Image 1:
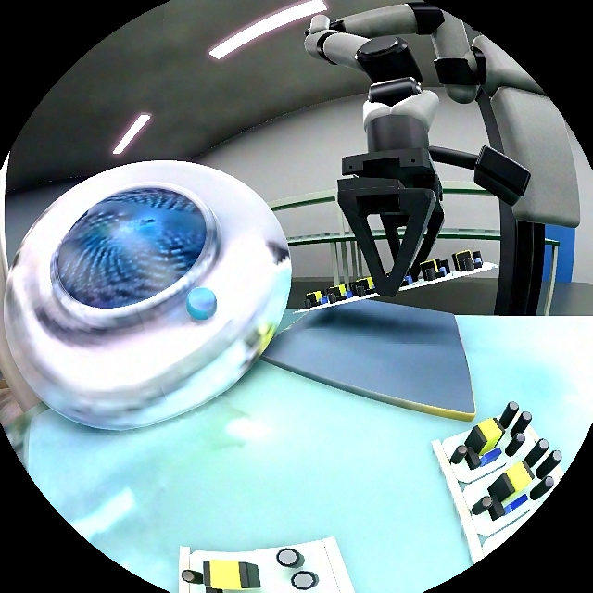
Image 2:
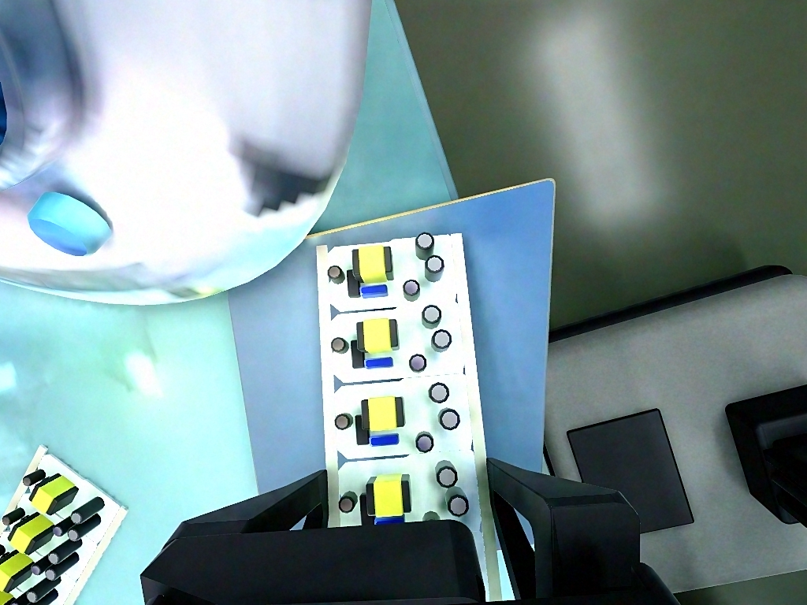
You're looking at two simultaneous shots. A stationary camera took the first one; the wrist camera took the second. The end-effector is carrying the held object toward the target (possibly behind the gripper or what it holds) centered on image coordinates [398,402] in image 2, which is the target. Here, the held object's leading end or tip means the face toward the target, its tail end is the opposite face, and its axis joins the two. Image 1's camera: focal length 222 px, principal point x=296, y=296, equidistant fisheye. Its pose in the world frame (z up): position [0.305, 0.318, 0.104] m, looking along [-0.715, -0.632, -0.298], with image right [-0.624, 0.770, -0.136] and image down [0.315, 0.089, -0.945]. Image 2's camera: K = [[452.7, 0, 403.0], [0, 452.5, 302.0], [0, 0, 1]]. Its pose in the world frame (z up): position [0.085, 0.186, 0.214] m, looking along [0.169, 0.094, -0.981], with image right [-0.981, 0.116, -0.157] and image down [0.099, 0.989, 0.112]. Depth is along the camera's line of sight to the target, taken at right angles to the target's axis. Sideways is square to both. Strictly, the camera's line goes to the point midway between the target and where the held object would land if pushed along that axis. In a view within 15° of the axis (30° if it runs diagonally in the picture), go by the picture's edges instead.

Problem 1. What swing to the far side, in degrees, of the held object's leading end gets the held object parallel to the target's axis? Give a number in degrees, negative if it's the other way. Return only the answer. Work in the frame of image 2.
-19

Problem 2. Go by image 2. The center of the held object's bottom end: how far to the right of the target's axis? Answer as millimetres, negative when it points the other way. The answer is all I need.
12.8

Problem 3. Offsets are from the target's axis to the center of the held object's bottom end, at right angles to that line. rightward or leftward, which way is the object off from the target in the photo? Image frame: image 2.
rightward

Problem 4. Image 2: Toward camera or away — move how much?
6.9 mm toward the camera.

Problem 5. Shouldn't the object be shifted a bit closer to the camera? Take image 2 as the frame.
Yes
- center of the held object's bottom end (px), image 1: x=390, y=290
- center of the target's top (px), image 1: x=375, y=328
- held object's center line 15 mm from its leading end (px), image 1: x=385, y=274
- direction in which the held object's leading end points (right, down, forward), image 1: [0.26, 0.97, -0.01]
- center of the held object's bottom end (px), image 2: x=406, y=460
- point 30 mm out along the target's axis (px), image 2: x=385, y=426
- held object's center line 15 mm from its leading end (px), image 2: x=404, y=466
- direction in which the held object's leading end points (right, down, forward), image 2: [0.03, 0.20, 0.98]
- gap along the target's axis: 35.8 mm
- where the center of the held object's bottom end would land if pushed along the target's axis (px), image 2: x=417, y=426
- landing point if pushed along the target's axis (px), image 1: x=389, y=327

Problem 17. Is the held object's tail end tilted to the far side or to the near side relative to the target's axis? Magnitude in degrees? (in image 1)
far side, 14 degrees

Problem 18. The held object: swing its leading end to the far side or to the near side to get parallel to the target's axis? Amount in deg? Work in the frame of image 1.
far side, 14 degrees
